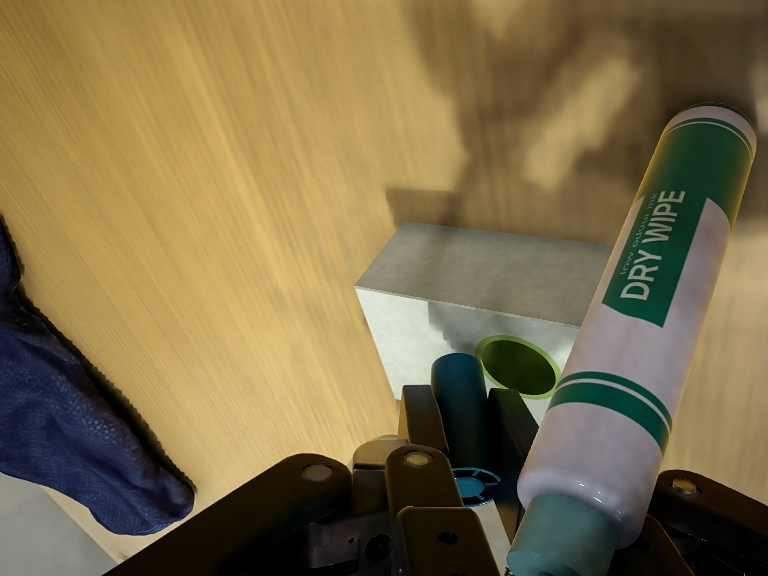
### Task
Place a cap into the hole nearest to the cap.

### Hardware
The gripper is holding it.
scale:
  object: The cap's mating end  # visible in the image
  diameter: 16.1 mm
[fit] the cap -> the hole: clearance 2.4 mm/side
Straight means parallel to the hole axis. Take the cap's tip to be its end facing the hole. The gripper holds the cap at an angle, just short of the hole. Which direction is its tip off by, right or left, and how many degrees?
Left, 25.7 degrees
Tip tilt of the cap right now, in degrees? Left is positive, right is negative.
+25.7°
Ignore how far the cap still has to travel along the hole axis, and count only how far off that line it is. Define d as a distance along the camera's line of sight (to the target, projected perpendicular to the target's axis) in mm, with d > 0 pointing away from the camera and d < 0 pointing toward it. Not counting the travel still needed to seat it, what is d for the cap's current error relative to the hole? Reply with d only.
2.9
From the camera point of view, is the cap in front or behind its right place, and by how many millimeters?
Behind, 2.9 mm
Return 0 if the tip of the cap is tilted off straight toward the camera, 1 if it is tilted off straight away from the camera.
1
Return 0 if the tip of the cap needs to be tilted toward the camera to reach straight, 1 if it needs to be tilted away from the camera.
0
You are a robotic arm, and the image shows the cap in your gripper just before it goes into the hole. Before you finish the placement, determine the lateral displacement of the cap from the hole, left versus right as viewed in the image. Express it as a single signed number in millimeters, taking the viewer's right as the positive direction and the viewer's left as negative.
-14.1 mm
